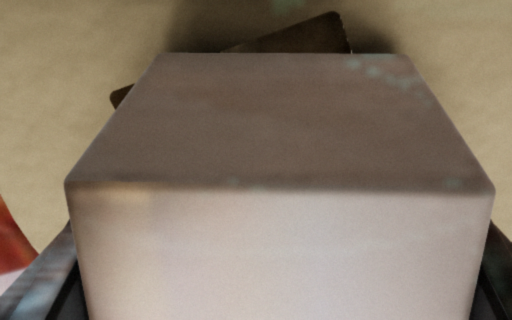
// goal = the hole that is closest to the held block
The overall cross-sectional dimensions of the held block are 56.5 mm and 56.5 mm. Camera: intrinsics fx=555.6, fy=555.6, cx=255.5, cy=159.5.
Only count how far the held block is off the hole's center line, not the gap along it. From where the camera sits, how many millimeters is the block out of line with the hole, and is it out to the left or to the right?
4.7 mm, to the right
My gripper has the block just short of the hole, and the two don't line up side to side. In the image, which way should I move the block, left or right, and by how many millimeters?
Left, 4.7 mm
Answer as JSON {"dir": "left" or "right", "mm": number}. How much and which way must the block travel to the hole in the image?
{"dir": "left", "mm": 4.7}
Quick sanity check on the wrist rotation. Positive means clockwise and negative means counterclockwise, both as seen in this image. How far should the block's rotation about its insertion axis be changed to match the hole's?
-21°
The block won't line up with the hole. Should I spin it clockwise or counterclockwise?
Spin it 21° counterclockwise.
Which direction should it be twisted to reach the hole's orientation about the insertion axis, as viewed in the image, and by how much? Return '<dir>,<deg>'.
counterclockwise,21
